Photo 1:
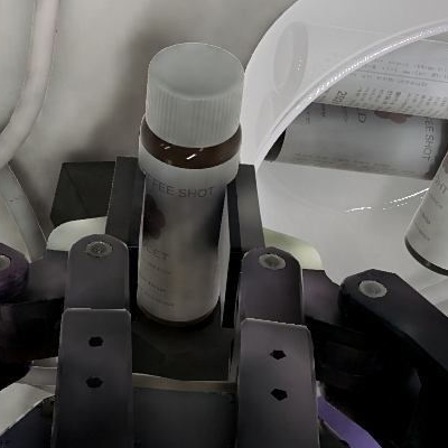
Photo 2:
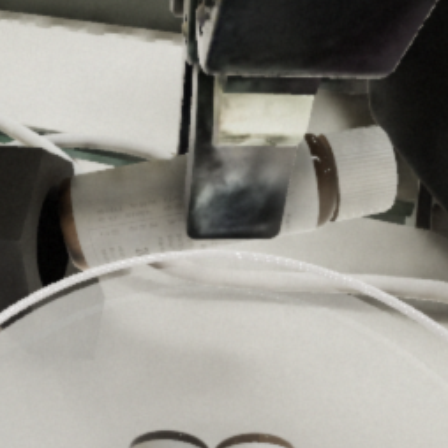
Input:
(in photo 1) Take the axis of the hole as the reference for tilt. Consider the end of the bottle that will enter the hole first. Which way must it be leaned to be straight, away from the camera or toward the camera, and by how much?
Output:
Toward the camera, 12°

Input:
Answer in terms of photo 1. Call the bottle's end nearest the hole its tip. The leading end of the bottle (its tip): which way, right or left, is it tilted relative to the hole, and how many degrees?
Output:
Right, 9°

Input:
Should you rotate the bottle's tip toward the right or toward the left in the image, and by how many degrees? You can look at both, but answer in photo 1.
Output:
Toward the left, 9°

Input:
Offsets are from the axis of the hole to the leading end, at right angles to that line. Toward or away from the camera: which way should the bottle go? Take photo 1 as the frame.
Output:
Away from the camera

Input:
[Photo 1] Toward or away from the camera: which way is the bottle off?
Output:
Toward the camera

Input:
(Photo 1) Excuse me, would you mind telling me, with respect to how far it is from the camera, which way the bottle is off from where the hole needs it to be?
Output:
Too near the camera
